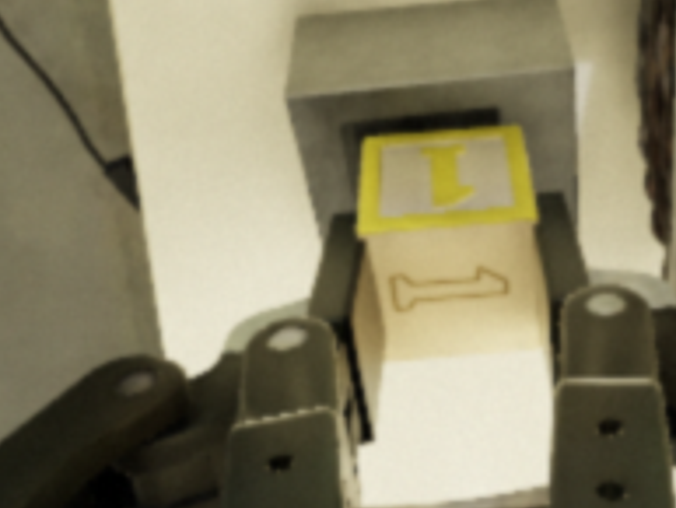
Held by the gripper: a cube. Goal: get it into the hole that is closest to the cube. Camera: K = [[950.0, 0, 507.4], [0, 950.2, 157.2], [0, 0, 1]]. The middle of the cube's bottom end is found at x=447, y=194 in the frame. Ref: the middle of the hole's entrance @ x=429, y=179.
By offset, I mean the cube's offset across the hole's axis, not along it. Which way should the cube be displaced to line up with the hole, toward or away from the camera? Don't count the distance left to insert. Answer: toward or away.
toward
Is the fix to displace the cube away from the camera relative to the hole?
No
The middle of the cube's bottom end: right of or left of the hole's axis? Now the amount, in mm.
3.5 mm right
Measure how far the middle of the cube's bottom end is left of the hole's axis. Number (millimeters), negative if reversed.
-3.5
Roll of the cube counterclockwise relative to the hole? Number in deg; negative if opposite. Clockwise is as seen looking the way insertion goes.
-2
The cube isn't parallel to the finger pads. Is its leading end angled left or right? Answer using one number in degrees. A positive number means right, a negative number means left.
0
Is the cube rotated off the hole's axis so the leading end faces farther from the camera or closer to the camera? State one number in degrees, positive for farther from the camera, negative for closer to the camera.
4
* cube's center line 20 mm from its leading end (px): x=450, y=258
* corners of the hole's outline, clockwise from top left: x=337, y=123, x=501, y=106, x=511, y=229, x=363, y=245
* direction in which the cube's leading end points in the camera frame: [-0.08, -0.55, 0.83]
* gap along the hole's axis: 2.9 mm
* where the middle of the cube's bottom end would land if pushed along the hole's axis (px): x=447, y=184
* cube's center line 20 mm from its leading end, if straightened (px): x=452, y=264
